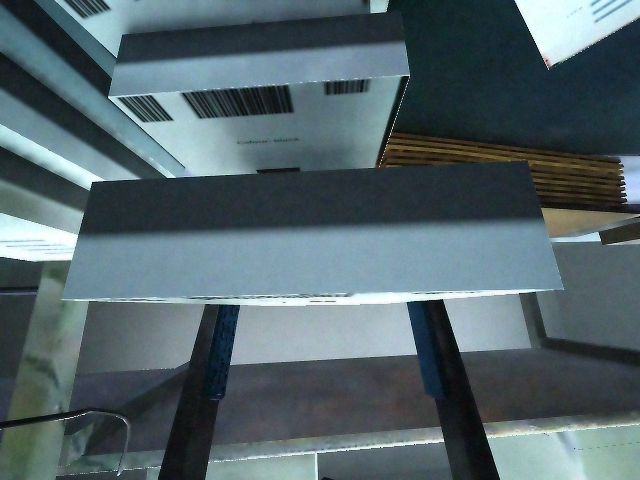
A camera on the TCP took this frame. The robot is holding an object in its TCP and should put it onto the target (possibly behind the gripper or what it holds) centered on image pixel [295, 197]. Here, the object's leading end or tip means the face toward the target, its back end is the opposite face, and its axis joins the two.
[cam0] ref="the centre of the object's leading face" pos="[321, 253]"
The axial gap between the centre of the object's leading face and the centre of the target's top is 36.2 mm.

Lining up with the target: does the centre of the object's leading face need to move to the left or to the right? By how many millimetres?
left, 13 mm
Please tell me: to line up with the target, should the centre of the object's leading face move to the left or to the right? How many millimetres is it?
left, 13 mm
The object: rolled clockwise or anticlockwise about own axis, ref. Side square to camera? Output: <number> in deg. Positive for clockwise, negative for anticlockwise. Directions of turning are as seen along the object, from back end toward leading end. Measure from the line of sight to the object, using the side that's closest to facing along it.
-3
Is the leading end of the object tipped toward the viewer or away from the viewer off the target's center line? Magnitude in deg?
away, 1°
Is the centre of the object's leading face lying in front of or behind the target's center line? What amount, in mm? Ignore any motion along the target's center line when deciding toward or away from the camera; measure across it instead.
in front, 13 mm
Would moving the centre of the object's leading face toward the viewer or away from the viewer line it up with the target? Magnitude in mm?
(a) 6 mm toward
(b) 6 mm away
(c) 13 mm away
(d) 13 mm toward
c
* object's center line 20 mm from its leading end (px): [321, 294]
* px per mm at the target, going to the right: 1.7
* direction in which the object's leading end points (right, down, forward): [-0.02, -0.96, 0.27]
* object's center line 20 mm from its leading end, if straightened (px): [322, 294]
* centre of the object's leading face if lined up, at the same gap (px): [296, 258]
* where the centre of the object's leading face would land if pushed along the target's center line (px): [318, 187]
